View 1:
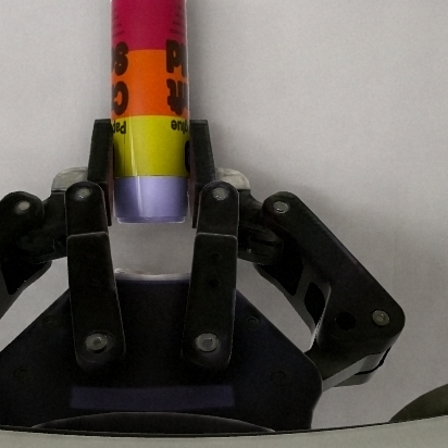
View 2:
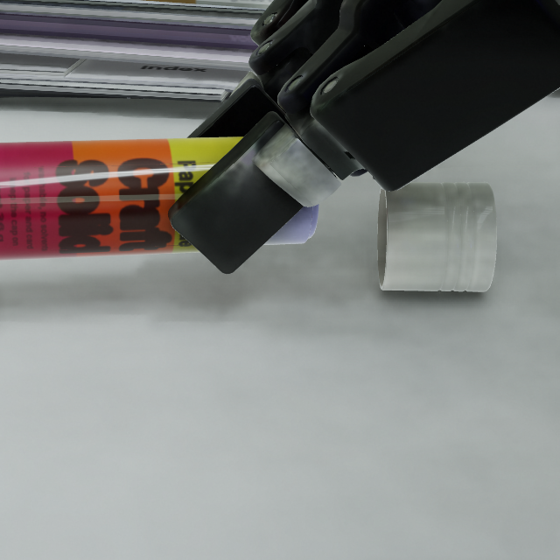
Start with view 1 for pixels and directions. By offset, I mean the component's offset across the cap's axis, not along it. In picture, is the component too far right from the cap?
No
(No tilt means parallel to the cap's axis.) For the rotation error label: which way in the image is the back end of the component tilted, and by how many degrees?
Left, 11°
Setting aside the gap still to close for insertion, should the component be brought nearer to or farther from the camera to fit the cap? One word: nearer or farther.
farther
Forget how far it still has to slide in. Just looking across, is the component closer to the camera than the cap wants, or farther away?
closer
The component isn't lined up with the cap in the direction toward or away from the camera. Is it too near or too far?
Too near
